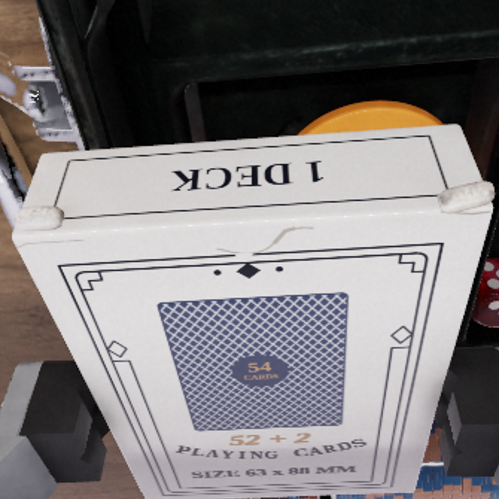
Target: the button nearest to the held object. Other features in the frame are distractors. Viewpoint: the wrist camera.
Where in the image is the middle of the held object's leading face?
(264, 318)
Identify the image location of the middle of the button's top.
(368, 189)
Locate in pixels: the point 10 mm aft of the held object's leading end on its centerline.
(265, 359)
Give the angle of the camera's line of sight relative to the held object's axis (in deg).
52
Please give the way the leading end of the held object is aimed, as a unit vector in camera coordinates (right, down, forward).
[0.00, -0.74, 0.68]
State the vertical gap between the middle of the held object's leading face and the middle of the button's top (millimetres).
47.6
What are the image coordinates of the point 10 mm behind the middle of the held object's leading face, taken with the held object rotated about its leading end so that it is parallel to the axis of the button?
(266, 359)
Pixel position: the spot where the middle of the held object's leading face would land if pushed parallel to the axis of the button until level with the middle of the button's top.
(258, 174)
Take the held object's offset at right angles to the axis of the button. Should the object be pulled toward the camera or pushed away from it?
pushed
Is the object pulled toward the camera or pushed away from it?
pulled
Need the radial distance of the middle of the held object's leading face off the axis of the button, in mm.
29.5
